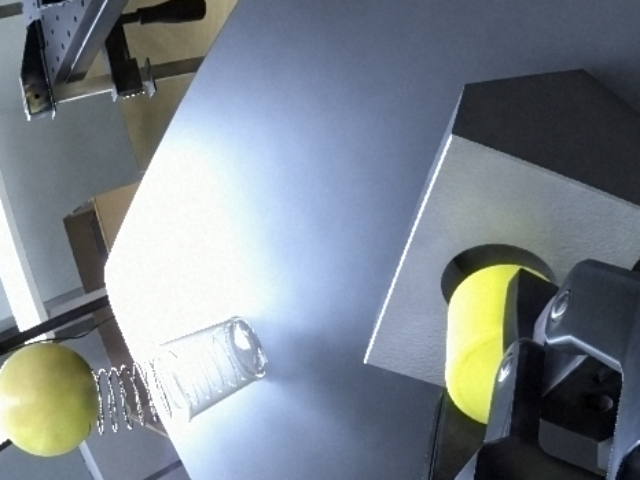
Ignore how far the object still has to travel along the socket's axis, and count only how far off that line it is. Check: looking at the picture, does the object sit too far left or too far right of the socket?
Too far right
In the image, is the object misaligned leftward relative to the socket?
No
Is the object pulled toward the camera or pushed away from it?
pushed
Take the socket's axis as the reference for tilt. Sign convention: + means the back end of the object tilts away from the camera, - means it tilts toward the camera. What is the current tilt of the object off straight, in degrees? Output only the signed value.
-13.4
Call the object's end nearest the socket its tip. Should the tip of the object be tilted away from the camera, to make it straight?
No
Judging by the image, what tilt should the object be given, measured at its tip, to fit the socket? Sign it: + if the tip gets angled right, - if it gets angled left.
5.1°
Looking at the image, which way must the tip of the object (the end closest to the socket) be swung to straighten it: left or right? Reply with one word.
right
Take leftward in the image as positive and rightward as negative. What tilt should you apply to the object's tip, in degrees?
-5.1°
